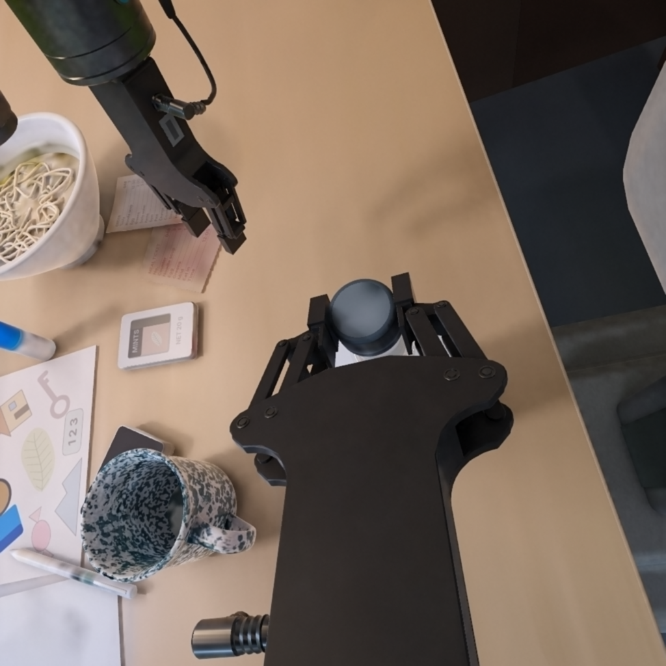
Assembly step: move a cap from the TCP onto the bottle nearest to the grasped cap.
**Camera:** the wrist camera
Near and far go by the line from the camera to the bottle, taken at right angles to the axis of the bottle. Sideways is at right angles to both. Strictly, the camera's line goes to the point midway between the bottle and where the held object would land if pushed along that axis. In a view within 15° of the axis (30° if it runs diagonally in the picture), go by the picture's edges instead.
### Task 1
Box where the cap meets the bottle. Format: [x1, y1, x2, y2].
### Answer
[310, 260, 420, 370]
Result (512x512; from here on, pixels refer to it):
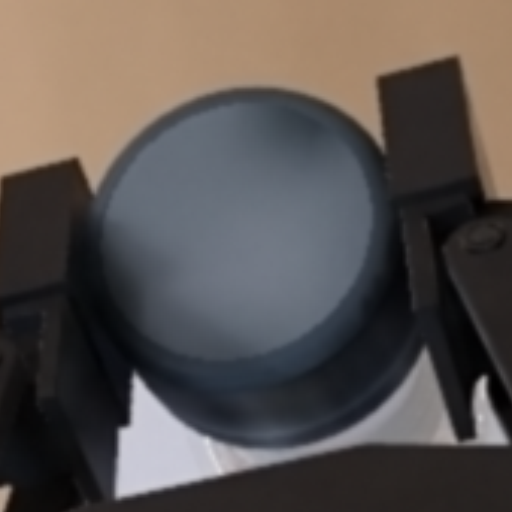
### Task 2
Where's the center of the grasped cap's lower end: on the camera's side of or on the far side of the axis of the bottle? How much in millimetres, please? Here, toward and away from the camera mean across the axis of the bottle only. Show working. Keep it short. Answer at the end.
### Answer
Leading end at (280, 301), bottle at (306, 343)
Gap along the axis ≈ 6.9 mm
Pushed straight on, it lands at (294, 324)
Its miss has a component of 22.5 px away from the camera
Scale that way ≈ 9.27 px/mm
Offset = 22.5 / 9.27 = 2.4 mm
So: Far side, 2.4 mm
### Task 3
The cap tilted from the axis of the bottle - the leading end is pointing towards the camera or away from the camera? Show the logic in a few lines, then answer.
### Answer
If it were straight, the cap would be seen about 23° from end-on
It's seen about 26° from end-on
Its rear end leans 26 - 23 = 3° away from the camera, so its leading end points towards the camera
So: Towards
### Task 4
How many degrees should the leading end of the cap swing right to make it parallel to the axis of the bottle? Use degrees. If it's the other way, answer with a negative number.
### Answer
-1
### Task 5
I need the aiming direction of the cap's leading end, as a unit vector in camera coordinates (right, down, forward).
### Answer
[0.31, 0.35, 0.88]
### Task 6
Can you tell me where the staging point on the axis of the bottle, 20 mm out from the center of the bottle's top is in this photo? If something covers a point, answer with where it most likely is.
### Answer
(266, 273)
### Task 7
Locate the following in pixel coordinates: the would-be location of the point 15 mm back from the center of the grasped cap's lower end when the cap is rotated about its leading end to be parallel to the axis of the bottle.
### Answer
(249, 245)
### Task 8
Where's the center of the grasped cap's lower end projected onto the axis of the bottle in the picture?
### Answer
(293, 320)
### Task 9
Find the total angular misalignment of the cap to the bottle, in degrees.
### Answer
4°
